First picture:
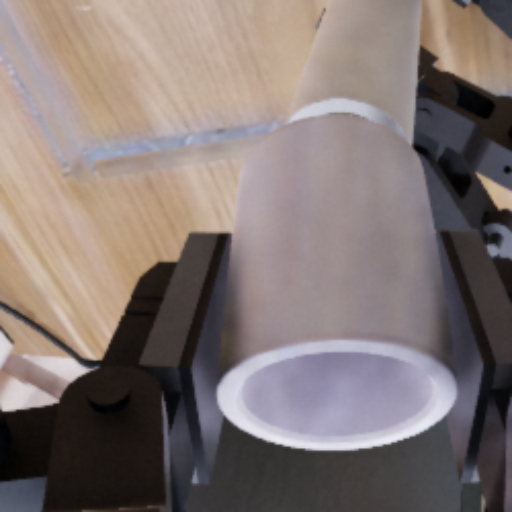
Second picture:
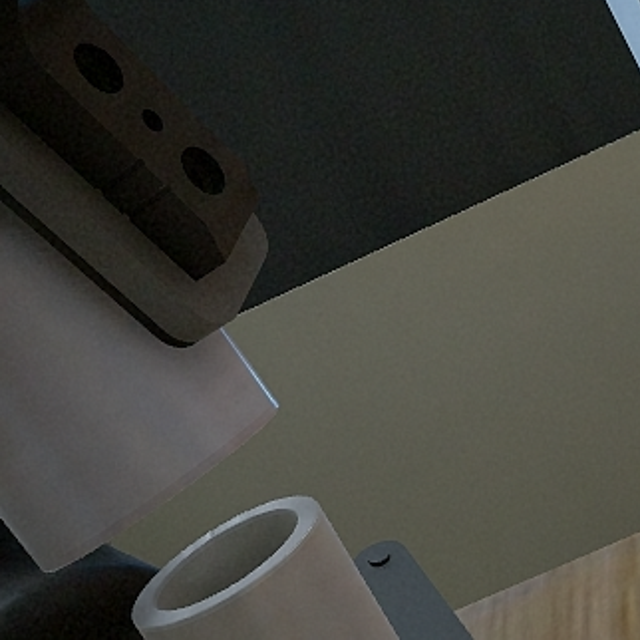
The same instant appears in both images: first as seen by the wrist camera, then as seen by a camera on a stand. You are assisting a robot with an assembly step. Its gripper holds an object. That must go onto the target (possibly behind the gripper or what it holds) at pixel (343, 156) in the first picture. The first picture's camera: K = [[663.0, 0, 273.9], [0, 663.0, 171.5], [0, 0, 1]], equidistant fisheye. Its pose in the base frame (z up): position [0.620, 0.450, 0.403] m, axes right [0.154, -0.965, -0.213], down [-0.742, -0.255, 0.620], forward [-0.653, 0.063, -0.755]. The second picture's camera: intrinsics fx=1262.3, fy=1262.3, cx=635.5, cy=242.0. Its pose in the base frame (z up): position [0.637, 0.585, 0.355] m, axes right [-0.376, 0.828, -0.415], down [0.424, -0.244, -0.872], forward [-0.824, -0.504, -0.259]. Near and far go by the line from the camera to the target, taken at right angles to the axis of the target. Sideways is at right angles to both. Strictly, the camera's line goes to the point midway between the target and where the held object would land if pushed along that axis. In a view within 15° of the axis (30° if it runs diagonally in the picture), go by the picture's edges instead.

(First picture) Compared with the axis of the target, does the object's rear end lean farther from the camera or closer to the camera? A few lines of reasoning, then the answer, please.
If it were straight, the object would be seen about 41° from end-on
It's seen about 44° from end-on
Its rear end leans 44 - 41 = 3° farther from the camera, so its leading end points closer to the camera
Answer: farther
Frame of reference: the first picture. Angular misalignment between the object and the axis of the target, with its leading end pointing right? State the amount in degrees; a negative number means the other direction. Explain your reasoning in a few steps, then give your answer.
Leading end at (331, 186)
30 mm back along its center line: (335, 324)
If it were straight, that would be at (301, 313)
The difference has a component of 36.0 px right
At about 6.63 px/mm, that's 36.0 / 6.63 = 5.4 mm
Its rear end leans asin(5.4 / 30) = 10° that way, so its leading end points left
Answer: -10
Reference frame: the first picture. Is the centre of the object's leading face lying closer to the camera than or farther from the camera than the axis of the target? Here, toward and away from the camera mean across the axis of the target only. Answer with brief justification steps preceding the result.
The first picture: leading end at (331, 186), target at (343, 156)
The second picture: leading end at (167, 486), target at (226, 556)
Let g be the gap along the axis, d the offset away from the first picture's camera, and s the offset to the right in the first picture
s ≈ -0.9 mm
In the first picture it looks 5.8 mm out along the axis: 0.62 g + 0.79 d = 5.8
In the second picture it looks 11.5 mm out along the axis: 0.95 g + 0.2 d + 0.25 s = 11.5
Solving: g = 12.9 mm, d = -2.8 mm
Answer: closer
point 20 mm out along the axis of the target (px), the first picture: (328, 224)
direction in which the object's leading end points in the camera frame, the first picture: [0.04, -0.68, 0.73]
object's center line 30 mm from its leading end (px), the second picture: (22, 293)
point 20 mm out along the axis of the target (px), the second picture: (148, 429)
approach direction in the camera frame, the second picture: [0.42, 0.87, 0.26]
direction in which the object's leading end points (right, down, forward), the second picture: [0.55, 0.83, 0.14]
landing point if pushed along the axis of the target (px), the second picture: (218, 568)
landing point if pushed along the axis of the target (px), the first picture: (341, 144)
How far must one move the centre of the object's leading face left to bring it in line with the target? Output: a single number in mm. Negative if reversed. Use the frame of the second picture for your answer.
-1.6
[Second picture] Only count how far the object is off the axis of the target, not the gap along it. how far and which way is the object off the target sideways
1.6 mm left
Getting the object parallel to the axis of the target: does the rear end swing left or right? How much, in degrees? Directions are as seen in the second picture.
right, 5 deg
